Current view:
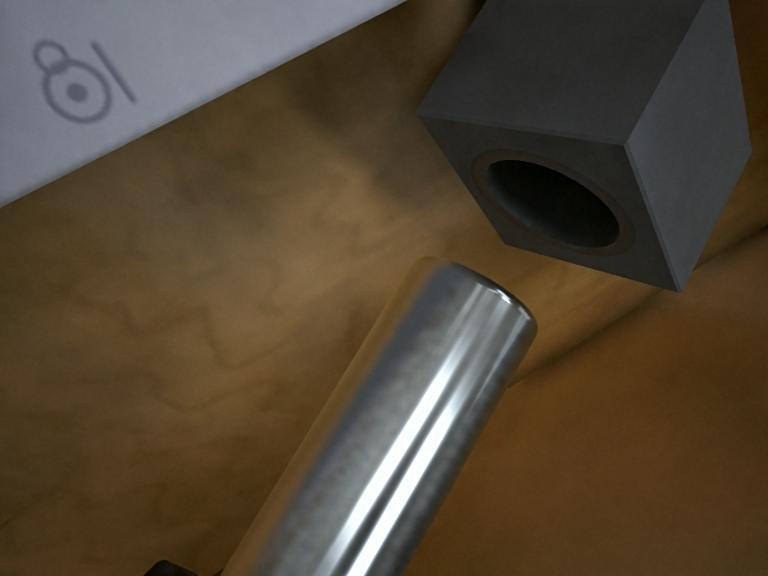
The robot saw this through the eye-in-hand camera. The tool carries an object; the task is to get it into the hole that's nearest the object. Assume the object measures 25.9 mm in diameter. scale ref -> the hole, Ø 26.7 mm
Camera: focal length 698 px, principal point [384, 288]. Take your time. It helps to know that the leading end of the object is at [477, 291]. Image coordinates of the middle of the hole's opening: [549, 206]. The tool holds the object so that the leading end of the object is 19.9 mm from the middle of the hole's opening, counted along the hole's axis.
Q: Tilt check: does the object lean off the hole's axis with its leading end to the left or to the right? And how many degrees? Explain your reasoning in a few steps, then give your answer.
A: Leading end at [477, 291]
50 mm back along its center line: [332, 539]
If it were straight, that would be at [334, 540]
The difference has a component of 2.6 px to the left
At about 5.99 px/mm, that's 2.6 / 5.99 = 0.4 mm
Its rear end leans asin(0.4 / 50) = 0° that way
Answer: 0°
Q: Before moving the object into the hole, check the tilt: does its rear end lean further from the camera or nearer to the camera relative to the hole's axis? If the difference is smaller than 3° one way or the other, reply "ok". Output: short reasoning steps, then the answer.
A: Leading end at [477, 291]
50 mm back along its center line: [332, 539]
If it were straight, that would be at [334, 540]
The difference has a component of 0.4 px further from the camera
At about 0.75 px/mm, that's 0.4 / 0.75 = 0.5 mm
Its rear end leans asin(0.5 / 50) = 1° that way, so its leading end points nearer to the camera
Answer: ok
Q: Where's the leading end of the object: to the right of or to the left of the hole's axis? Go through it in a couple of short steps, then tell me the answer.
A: Leading end at [477, 291], hole at [549, 206]
Gap along the axis ≈ 19.9 mm
Pushed straight in, it lands at [528, 203]
Its miss has a component of 19.7 px to the left
Scale that way ≈ 5.42 px/mm
Offset = 19.7 / 5.42 = 3.6 mm
Answer: left
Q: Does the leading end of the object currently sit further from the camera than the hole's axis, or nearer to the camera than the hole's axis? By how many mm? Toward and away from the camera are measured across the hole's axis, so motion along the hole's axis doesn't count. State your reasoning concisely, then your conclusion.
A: Leading end at [477, 291], hole at [549, 206]
Gap along the axis ≈ 19.9 mm
Pushed straight in, it lands at [528, 203]
Its miss has a component of 8.2 px further from the camera
Scale that way ≈ 2.26 px/mm
Offset = 8.2 / 2.26 = 3.6 mm
Answer: further, 3.6 mm
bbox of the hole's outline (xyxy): [484, 160, 619, 247]
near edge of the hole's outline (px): [567, 176]
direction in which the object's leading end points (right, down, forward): [0.52, -0.83, 0.20]
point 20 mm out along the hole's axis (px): [497, 297]
